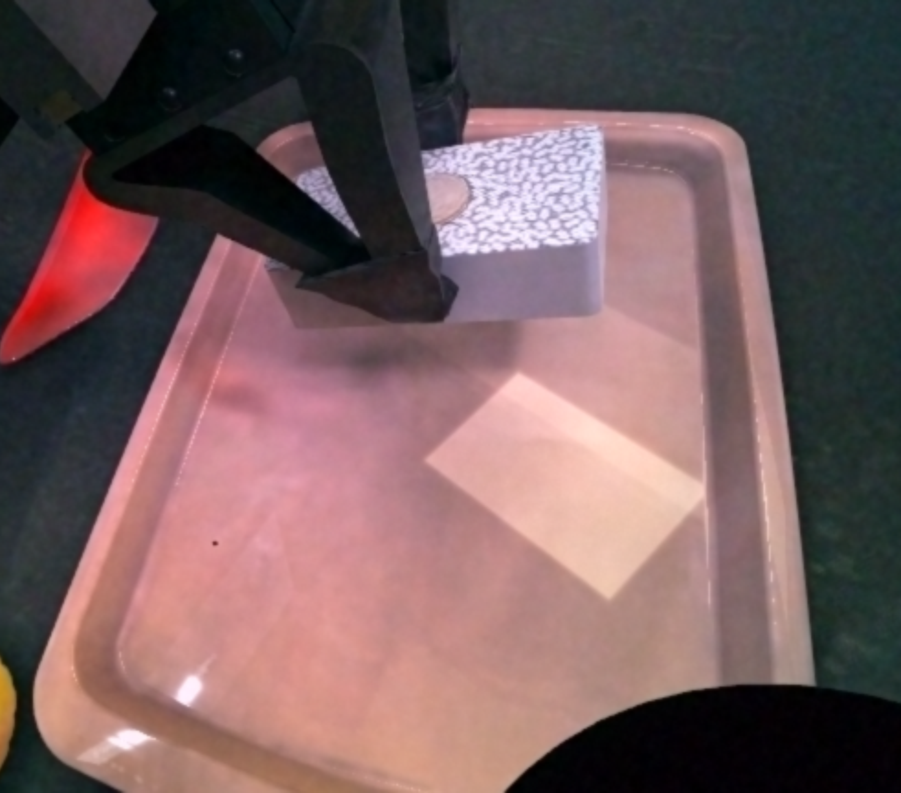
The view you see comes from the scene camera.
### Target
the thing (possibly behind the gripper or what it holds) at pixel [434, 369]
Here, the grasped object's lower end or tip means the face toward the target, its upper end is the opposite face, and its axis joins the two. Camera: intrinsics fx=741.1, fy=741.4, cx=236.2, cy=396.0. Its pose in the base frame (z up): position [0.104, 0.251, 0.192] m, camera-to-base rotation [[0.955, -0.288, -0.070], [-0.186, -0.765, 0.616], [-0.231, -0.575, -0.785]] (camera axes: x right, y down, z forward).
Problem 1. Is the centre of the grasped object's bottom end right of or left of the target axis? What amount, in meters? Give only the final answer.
right, 0.0028 m

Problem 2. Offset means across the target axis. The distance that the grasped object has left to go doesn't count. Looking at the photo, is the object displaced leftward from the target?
No

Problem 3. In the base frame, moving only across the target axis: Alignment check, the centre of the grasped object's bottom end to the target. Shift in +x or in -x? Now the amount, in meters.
-x, 0.0068 m

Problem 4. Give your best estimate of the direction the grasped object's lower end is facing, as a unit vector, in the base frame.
[0.16, -0.09, -0.98]

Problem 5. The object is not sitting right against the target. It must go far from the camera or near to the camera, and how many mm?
Near to the camera, by 12.8 mm.

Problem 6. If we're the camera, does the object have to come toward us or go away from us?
toward us

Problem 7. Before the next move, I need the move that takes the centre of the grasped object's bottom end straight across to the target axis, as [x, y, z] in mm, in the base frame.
[-6.8, -11.2, 0.0]

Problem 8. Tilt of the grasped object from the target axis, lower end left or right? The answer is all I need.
right

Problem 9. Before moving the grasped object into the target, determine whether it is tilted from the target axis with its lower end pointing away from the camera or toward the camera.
toward

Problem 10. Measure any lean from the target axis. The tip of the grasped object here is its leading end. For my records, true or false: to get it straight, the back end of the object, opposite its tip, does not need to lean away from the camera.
True

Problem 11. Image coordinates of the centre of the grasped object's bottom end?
x=442, y=268

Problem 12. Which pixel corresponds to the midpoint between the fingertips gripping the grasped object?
x=447, y=248

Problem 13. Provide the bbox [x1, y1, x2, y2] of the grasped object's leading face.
[291, 199, 608, 330]

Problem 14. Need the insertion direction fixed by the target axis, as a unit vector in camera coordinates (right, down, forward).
[0.23, 0.58, 0.78]

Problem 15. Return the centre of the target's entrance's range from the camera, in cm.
19.9 cm

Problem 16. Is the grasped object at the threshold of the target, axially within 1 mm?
no

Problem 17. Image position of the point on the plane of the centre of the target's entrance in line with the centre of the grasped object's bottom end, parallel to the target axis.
x=444, y=331
